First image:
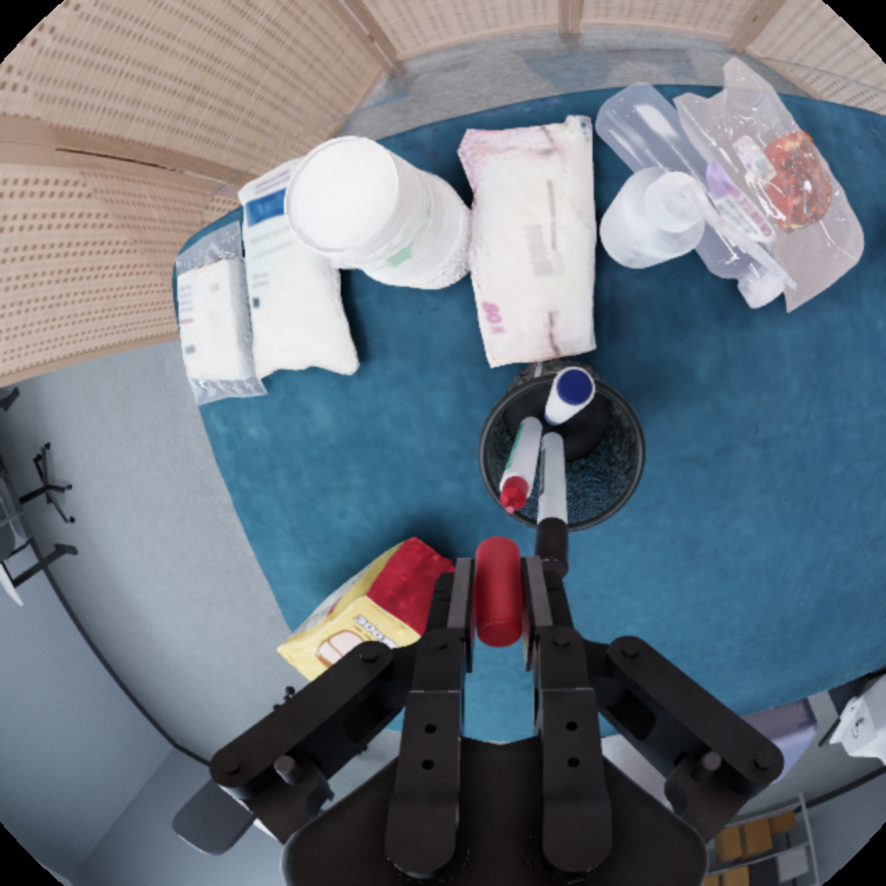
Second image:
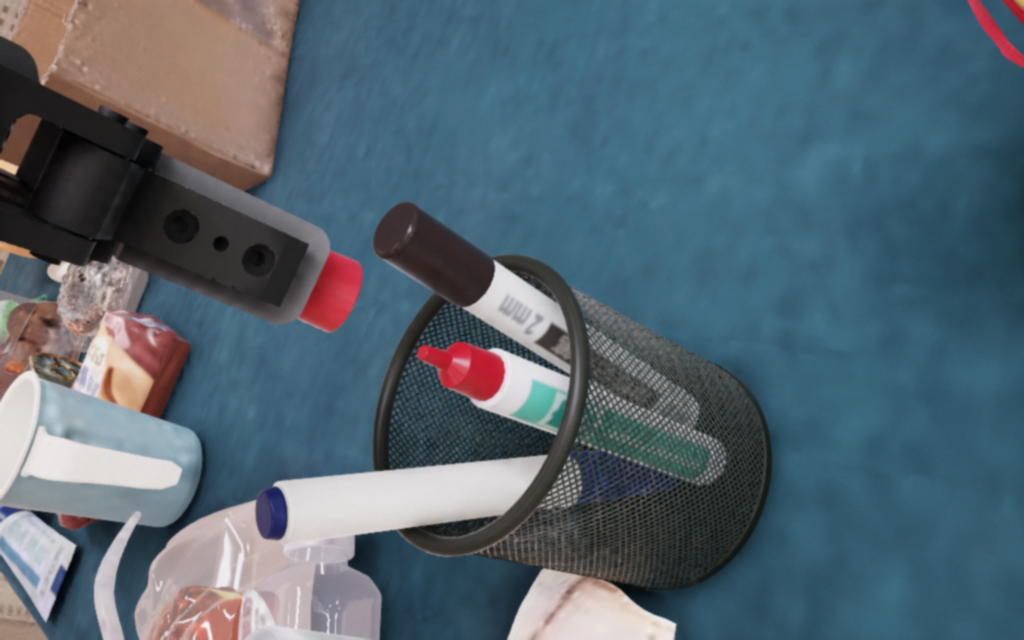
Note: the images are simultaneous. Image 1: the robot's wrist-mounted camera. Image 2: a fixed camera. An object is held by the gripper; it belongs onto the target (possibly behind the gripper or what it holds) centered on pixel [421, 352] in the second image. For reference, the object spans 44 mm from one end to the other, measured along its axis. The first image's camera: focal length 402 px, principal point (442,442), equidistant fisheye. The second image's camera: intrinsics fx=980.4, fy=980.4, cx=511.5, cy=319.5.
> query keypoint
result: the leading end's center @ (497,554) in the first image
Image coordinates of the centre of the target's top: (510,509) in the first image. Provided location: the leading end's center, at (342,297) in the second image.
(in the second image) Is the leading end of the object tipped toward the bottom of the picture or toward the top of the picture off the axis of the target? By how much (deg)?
1 degree down
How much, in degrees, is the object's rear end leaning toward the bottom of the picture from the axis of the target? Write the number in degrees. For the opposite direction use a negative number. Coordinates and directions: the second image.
-1
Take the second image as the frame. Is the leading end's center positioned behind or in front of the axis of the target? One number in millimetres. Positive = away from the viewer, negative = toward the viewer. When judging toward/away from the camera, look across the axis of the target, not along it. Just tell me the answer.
-3
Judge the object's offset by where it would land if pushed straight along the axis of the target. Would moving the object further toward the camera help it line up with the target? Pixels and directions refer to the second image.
No
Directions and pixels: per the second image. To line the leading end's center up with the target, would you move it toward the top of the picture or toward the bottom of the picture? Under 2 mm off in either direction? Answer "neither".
Down
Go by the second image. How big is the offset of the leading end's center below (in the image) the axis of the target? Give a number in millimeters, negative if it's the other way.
-5
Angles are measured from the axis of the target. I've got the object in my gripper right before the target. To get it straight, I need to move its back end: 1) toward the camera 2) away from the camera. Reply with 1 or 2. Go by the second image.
1
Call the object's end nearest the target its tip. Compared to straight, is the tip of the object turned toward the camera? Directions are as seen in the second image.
Yes
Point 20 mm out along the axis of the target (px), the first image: (505,533)
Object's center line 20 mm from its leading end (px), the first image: (498,586)
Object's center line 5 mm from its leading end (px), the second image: (323,288)
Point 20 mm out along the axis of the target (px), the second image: (356,326)
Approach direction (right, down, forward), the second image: [0.71, 0.32, 0.63]
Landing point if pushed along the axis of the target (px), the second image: (435,334)
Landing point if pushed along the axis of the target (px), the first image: (505,519)
